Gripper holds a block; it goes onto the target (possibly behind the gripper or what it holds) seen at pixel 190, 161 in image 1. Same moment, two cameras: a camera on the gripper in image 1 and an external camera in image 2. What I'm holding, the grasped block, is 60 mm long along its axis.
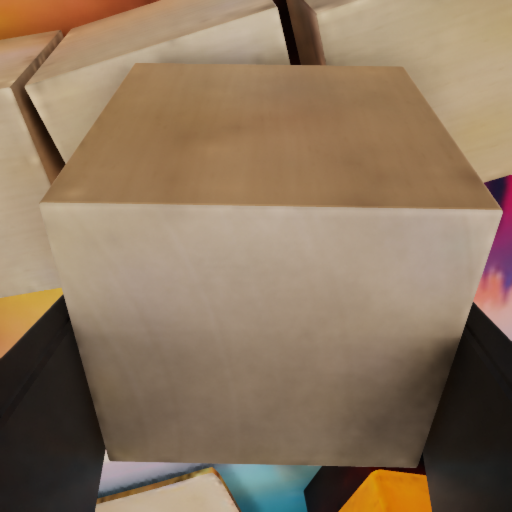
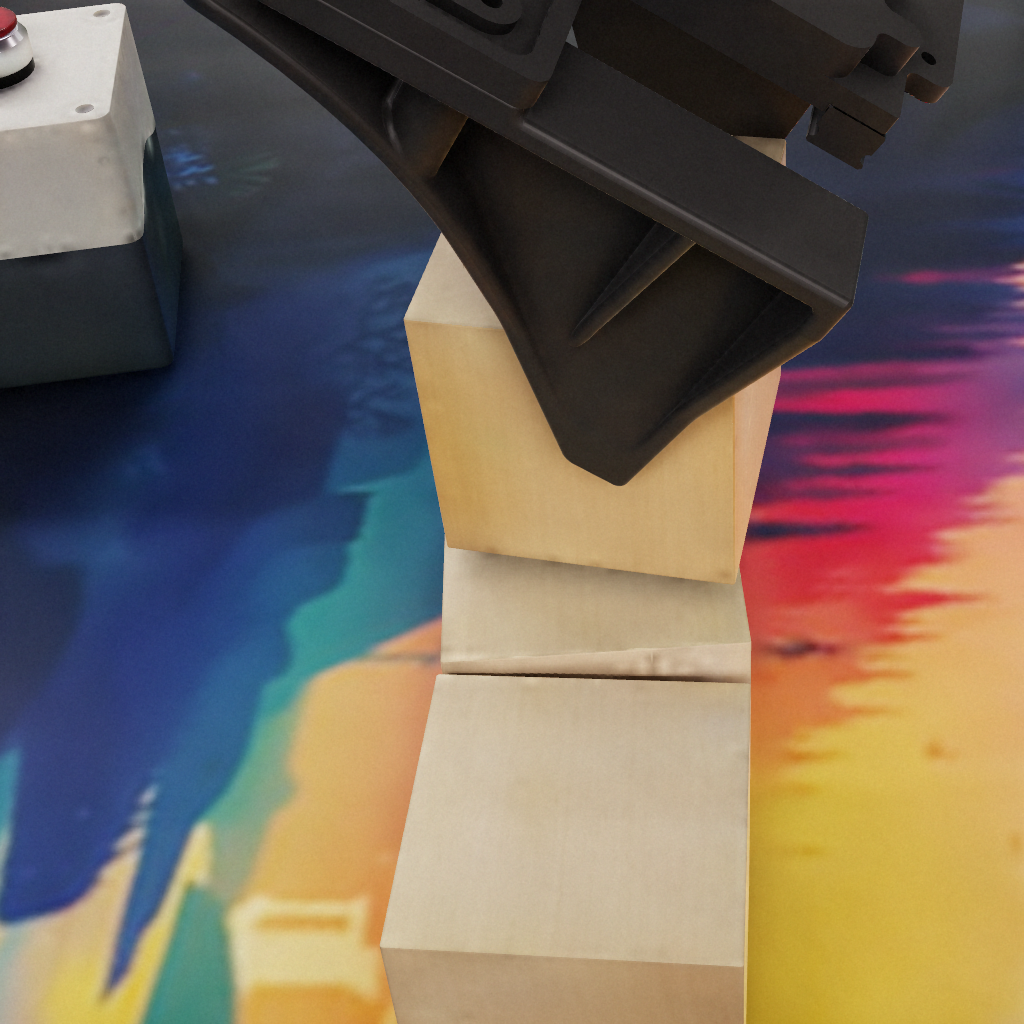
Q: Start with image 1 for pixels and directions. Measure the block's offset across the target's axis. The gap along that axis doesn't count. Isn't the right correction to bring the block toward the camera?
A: Yes
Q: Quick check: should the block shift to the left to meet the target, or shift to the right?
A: It should shift to the left.
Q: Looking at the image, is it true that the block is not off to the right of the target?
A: No
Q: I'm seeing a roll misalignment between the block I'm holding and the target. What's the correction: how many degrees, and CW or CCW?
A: 16° CCW
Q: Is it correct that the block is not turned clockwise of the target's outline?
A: No
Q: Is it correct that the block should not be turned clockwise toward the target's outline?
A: Yes
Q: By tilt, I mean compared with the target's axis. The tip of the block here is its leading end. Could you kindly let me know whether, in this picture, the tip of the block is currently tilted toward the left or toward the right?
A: The tip is tilted toward the right.
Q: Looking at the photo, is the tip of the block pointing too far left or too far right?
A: It's pointing too far right.
